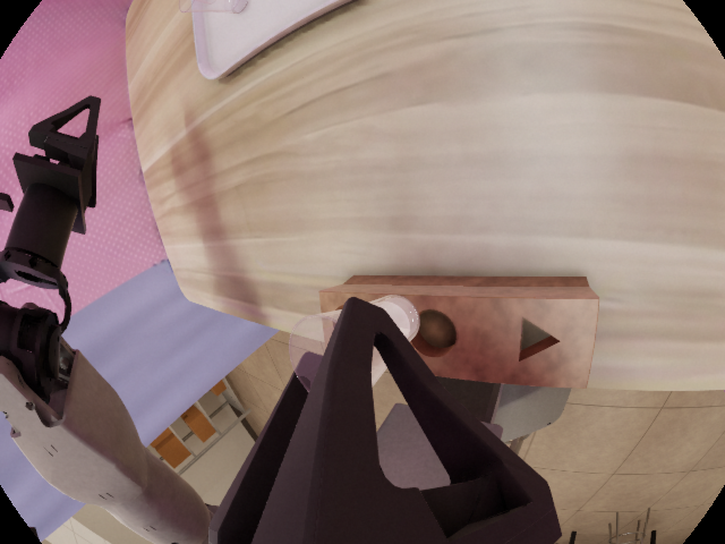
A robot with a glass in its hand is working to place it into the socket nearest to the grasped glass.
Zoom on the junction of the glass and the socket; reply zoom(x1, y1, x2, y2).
zoom(330, 220, 510, 400)
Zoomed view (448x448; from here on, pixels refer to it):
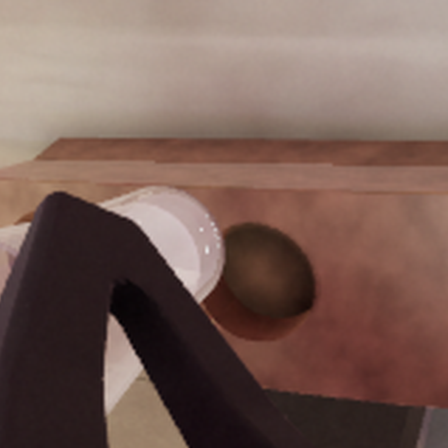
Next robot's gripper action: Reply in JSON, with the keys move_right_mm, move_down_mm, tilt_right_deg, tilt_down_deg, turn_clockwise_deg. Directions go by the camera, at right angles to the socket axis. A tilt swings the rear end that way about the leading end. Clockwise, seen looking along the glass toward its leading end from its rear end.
{"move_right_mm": 8.9, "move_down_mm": 15.5, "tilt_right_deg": -2, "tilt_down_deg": 0, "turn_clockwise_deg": 0}
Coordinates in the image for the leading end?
[168, 245]
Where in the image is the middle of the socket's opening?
[254, 283]
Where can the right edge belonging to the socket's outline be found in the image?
[314, 294]
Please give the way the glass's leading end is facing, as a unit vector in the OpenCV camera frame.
[0.52, -0.14, 0.84]
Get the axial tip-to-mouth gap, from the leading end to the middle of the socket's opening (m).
0.0267 m
